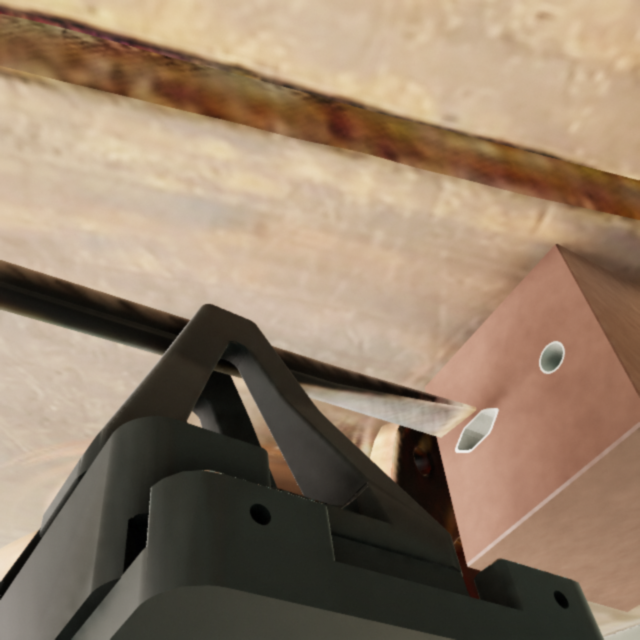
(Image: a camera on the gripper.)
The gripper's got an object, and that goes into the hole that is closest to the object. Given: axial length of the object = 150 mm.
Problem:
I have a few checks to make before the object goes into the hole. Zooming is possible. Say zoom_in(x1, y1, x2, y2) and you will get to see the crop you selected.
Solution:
zoom_in(280, 290, 540, 550)
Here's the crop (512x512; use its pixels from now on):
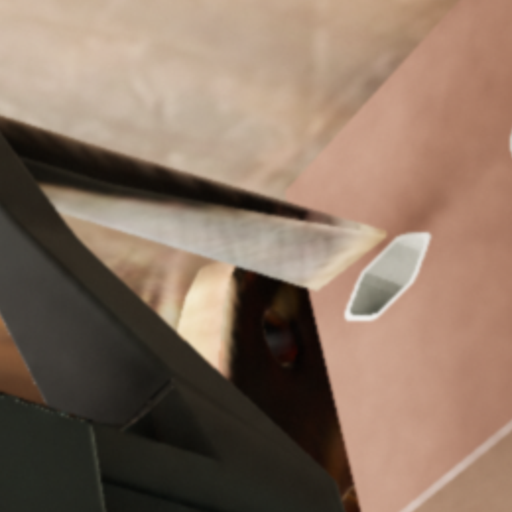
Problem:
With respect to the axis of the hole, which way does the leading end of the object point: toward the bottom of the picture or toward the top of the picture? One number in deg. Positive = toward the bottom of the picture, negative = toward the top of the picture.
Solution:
-3
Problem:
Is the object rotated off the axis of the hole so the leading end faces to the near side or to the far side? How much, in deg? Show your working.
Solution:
Leading end at (350, 261)
50 mm back along its center line: (78, 179)
If it were straight, that would be at (64, 154)
The difference has a component of 18.1 px to the near side
At about 2.77 px/mm, that's 18.1 / 2.77 = 6.5 mm
Its back end leans asin(6.5 / 50) = 7° that way, so its leading end points to the far side
Answer: 7° to the far side
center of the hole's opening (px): (386, 277)
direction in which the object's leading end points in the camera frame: [0.83, 0.29, 0.48]
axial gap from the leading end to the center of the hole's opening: 7.3 mm
